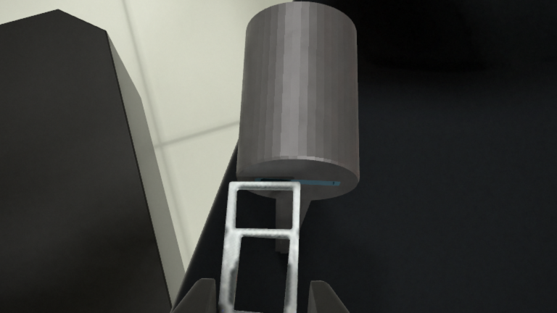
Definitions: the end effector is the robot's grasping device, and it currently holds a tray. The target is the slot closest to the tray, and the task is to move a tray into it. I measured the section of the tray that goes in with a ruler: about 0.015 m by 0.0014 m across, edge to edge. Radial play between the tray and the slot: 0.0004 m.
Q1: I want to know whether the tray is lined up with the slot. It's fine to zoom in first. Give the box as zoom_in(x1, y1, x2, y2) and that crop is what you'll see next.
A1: zoom_in(110, 43, 380, 313)
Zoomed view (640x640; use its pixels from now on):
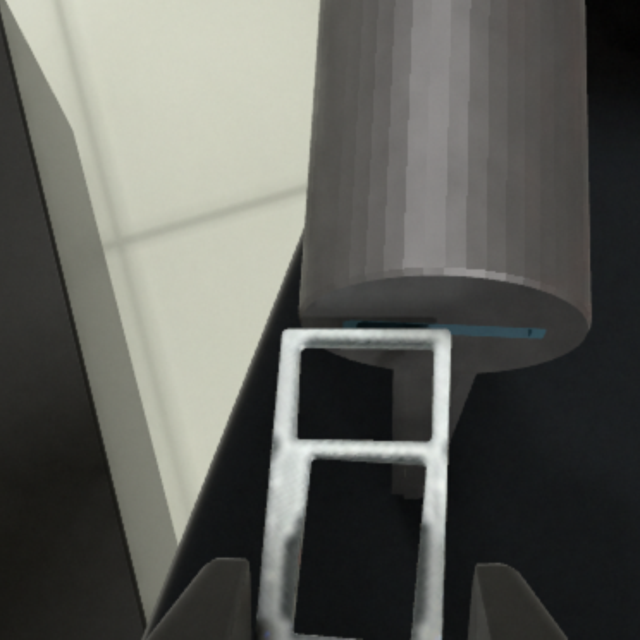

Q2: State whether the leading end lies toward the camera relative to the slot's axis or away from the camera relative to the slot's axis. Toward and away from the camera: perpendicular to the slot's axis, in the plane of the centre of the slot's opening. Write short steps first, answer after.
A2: Leading end at [366, 329], slot at [444, 329]
Gap along the axis ≈ 2.1 mm
Pushed straight in, it lands at [367, 306]
Its miss has a component of 20.2 px toward the camera
Scale that way ≈ 3.9 px/mm
Offset = 20.2 / 3.9 = 5.2 mm
Answer: toward

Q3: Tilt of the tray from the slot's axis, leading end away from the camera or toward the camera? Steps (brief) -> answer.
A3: If it were straight, the tray would be seen about 70° from end-on
It's seen about 72° from end-on
Its tail end leans 72 - 70 = 2° away from the camera, so its leading end points toward the camera
Answer: toward

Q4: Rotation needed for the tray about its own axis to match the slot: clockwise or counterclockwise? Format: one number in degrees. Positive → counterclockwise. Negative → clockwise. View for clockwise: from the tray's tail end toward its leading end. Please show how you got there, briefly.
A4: Across its leading end, its midline runs from [283, 328] to [450, 330]
Matched to the slot, that would run from [282, 325] to [450, 333]
So it's rolled about 6° counterclockwise
Answer: -6
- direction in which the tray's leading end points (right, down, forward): [0.04, -0.93, 0.35]
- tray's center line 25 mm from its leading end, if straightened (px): [352, 623]
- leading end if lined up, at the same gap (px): [443, 351]
